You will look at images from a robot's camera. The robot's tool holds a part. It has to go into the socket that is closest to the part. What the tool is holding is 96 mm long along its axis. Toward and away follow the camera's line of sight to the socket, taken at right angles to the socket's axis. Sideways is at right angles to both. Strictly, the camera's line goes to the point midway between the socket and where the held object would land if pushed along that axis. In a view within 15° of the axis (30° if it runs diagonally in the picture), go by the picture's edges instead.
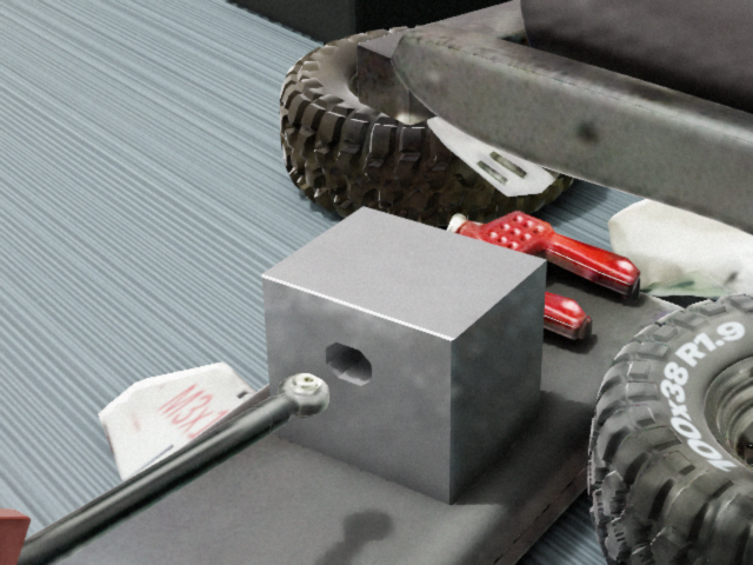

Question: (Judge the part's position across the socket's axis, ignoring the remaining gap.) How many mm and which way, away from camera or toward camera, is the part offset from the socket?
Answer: 6.9 mm toward the camera.

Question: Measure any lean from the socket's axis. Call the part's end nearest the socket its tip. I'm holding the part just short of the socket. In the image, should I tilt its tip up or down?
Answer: Up

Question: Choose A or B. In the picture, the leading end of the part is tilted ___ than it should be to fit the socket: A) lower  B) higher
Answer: A

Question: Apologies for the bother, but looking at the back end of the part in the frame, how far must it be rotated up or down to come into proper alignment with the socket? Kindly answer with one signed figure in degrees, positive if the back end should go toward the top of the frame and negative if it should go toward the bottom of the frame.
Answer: -5°

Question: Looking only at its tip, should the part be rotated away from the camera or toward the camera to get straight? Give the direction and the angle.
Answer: Toward the camera, 6°

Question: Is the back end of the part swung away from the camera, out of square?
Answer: No

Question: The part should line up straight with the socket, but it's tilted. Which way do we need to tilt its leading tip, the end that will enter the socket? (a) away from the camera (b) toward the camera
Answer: b
